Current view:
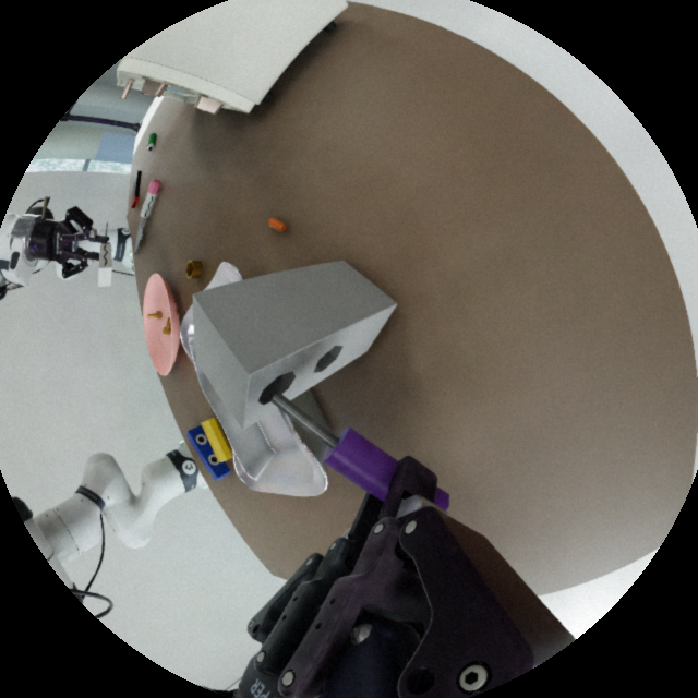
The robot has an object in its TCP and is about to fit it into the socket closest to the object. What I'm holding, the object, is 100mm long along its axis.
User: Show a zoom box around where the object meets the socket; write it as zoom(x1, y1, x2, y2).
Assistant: zoom(160, 330, 400, 570)
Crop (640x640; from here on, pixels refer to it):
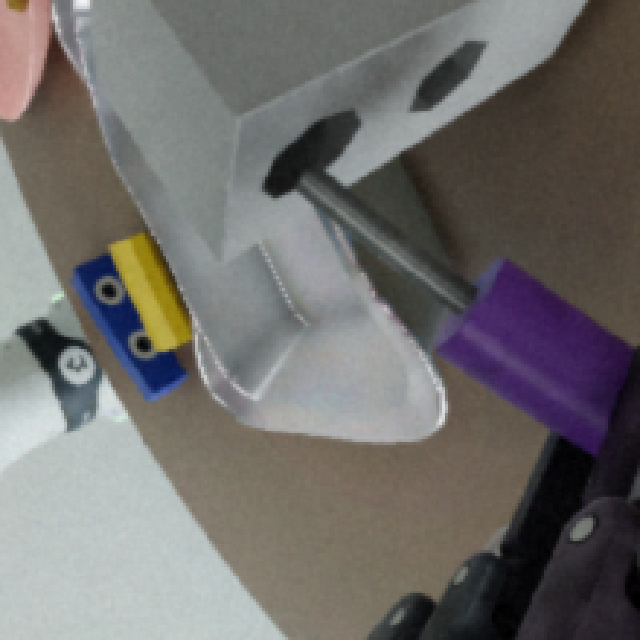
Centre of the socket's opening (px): [312, 155]
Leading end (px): [302, 174]
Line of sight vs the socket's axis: 70°
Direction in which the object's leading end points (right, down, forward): [-0.79, -0.61, 0.04]
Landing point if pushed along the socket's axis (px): [288, 157]
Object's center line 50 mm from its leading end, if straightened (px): [504, 393]
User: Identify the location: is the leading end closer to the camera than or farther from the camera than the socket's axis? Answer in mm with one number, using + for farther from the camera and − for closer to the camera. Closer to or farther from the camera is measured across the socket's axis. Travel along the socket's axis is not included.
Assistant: -7
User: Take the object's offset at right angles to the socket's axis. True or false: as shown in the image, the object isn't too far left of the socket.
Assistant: False
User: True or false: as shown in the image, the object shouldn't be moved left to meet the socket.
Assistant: True
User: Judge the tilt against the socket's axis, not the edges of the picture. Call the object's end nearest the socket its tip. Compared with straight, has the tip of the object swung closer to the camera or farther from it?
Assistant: closer
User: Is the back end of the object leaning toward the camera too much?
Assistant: No
